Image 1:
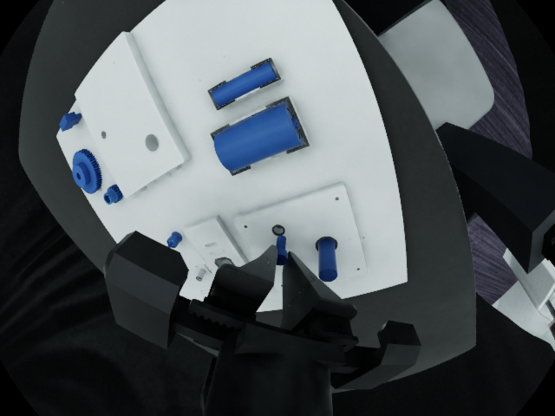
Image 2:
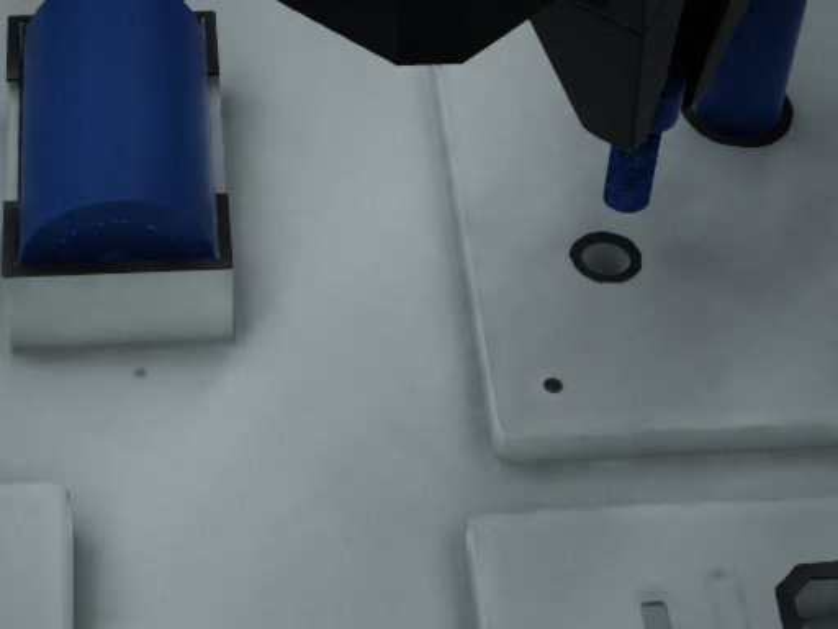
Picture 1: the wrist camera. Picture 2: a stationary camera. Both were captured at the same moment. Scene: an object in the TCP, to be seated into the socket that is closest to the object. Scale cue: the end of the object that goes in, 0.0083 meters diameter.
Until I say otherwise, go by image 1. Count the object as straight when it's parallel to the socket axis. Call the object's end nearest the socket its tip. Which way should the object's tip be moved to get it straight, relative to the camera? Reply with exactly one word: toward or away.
toward
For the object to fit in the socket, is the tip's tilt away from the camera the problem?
Yes
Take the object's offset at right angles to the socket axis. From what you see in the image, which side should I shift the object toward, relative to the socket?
The left
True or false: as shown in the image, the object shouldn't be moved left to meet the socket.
False
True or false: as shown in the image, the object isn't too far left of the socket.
True
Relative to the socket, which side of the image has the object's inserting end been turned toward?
Left
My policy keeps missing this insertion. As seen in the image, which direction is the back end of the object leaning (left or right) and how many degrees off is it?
Right, 3.7 degrees
